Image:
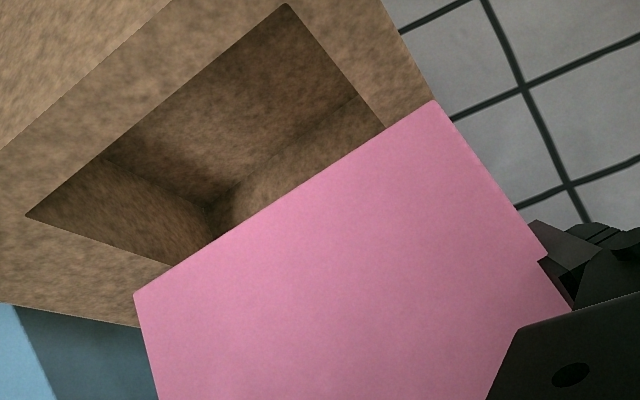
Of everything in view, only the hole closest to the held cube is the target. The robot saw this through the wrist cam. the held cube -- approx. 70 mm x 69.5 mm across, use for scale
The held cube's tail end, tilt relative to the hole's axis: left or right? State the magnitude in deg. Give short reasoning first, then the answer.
Leading end at (338, 247)
30 mm back along its center line: (395, 360)
If it were straight, that would be at (392, 359)
The difference has a component of 2.2 px right
At about 4.59 px/mm, that's 2.2 / 4.59 = 0.5 mm
Its tail end leans asin(0.5 / 30) = 1° that way, so its leading end points left
Answer: right, 1°
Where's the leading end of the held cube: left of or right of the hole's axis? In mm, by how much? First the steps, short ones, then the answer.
Leading end at (338, 247), hole at (248, 183)
Gap along the axis ≈ 21.7 mm
Pushed straight in, it lands at (307, 182)
Its miss has a component of 54.3 px right
Scale that way ≈ 3.84 px/mm
Offset = 54.3 / 3.84 = 14.1 mm
Answer: right, 14.1 mm
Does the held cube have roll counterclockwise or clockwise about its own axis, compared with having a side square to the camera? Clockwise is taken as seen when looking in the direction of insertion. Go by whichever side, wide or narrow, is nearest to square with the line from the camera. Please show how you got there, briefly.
Across its leading end, its midline runs from (225, 316) to (463, 170)
Square to the camera, that would run from (211, 310) to (464, 183)
So it's rolled about 12° counterclockwise
Answer: counterclockwise
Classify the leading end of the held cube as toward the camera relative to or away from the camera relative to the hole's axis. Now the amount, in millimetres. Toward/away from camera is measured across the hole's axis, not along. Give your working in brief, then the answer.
Leading end at (338, 247), hole at (248, 183)
Gap along the axis ≈ 21.7 mm
Pushed straight in, it lands at (307, 182)
Its miss has a component of 22.2 px away from the camera
Scale that way ≈ 2.26 px/mm
Offset = 22.2 / 2.26 = 9.8 mm
Answer: away, 9.8 mm
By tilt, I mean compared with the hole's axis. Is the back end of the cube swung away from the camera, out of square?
Yes
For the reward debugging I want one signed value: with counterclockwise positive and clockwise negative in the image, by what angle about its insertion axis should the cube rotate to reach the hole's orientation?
4°
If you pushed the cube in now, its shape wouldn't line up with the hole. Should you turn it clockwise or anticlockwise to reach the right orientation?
Turn it anticlockwise.
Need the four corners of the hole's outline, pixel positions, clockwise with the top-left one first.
(22, 215), (286, 1), (411, 160), (227, 284)
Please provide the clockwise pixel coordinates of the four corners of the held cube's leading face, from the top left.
(130, 293), (433, 96), (480, 215), (285, 330)
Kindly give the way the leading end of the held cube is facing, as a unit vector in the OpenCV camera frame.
[-0.40, -0.78, 0.48]
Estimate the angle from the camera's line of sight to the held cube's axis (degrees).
67°
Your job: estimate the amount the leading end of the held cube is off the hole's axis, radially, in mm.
17.2 mm
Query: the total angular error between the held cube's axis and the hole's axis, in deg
4°
